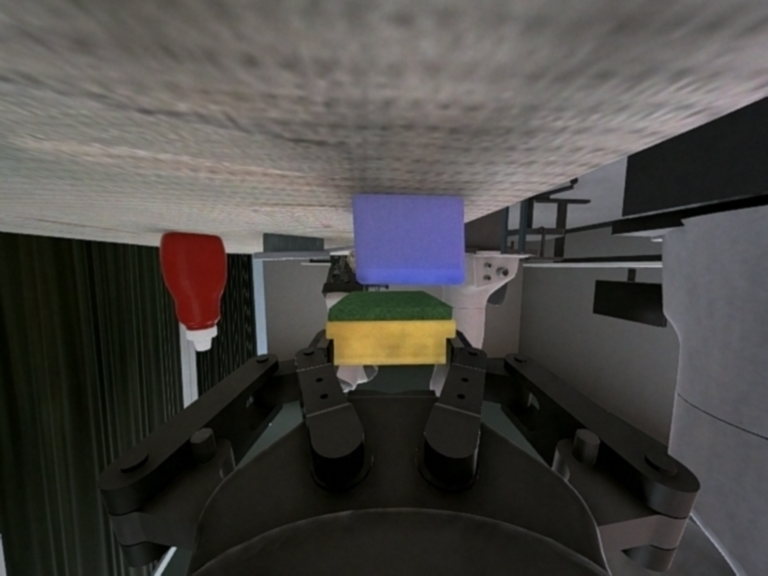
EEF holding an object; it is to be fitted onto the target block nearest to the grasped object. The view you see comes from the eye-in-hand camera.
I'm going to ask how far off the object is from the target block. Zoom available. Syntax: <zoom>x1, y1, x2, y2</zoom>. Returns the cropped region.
<zoom>240, 160, 530, 450</zoom>
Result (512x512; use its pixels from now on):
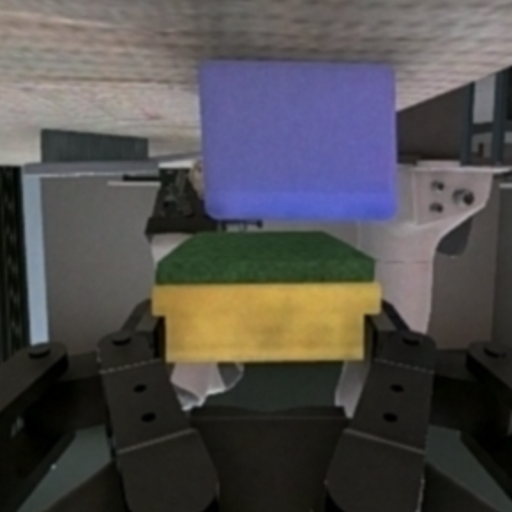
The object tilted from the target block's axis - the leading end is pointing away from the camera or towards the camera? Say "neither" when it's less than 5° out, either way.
neither
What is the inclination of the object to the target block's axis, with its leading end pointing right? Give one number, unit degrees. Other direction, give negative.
-1
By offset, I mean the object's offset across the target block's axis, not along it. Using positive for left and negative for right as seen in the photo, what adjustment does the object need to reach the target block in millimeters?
-12.9 mm
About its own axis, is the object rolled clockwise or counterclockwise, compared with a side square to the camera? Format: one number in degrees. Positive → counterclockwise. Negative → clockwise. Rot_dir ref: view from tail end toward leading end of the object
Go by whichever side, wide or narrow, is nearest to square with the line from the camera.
-1
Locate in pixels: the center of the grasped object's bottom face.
[262, 242]
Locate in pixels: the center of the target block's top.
[293, 215]
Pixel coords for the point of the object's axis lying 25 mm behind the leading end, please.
[262, 301]
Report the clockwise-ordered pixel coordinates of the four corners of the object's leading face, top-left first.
[153, 262], [195, 232], [323, 230], [379, 259]
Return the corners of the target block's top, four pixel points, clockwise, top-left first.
[216, 210], [349, 212], [401, 222], [209, 221]
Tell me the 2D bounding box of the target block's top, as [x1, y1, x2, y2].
[209, 210, 401, 222]
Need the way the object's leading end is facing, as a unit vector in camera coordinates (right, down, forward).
[-0.01, -1.00, -0.08]
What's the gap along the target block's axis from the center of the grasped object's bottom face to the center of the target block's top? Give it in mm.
10.3 mm
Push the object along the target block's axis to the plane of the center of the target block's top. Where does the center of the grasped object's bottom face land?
[262, 217]
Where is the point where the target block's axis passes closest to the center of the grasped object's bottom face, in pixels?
[292, 239]
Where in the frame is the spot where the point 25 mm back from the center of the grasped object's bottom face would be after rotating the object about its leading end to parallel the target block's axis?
[261, 301]
